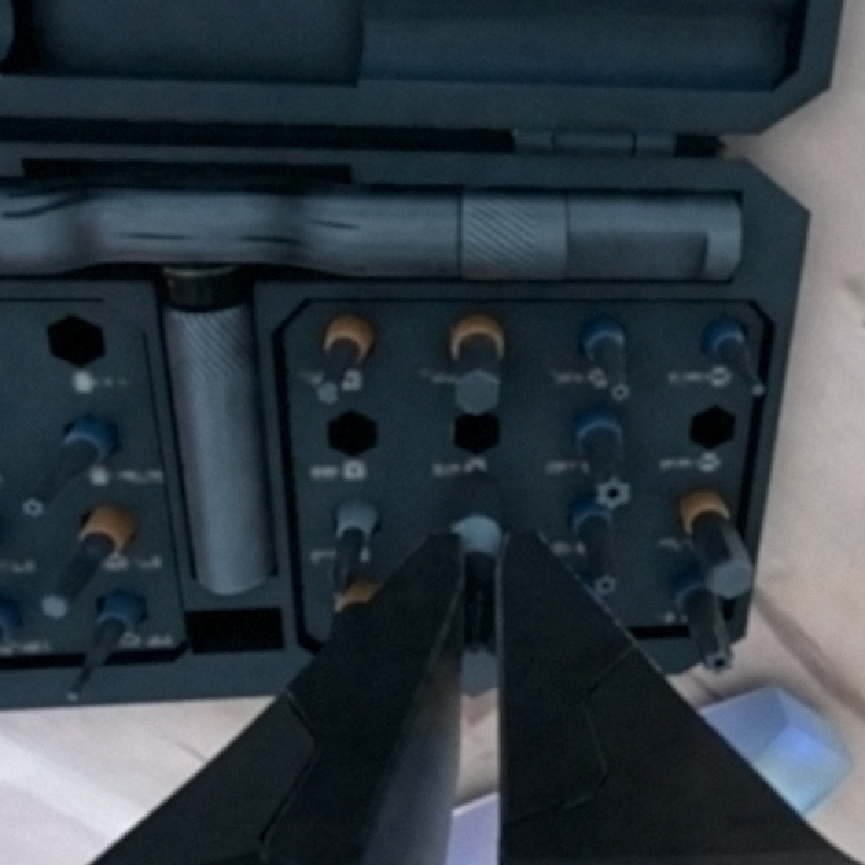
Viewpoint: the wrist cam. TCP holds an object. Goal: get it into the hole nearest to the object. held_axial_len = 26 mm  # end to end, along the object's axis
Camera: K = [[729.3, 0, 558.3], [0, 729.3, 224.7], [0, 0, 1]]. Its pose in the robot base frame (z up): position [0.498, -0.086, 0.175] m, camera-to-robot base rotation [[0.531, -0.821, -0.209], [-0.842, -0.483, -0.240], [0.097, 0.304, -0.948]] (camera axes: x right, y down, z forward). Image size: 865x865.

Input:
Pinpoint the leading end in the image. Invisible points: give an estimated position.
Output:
(476, 486)
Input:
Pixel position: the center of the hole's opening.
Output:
(476, 431)
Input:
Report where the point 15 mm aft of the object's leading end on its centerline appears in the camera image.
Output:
(475, 569)
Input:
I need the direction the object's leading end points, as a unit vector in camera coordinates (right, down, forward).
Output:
[-0.10, -0.32, 0.94]
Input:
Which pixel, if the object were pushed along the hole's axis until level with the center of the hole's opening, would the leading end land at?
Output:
(477, 449)
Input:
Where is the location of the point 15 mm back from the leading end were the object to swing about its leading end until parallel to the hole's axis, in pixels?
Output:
(475, 567)
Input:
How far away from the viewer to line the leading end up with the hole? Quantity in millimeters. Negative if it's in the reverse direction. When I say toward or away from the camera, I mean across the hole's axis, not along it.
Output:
-3
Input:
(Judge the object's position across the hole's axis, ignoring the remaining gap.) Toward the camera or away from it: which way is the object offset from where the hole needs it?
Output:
Away
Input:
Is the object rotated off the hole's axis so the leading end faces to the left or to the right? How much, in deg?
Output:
0 degrees
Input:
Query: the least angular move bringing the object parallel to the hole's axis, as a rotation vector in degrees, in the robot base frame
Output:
[-1, 1, 0]
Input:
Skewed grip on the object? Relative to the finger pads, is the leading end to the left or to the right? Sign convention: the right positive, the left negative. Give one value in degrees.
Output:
-1
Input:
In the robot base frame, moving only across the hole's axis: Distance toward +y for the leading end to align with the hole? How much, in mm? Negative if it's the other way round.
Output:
2
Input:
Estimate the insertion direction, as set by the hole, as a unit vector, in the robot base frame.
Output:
[0.00, 0.00, -1.00]
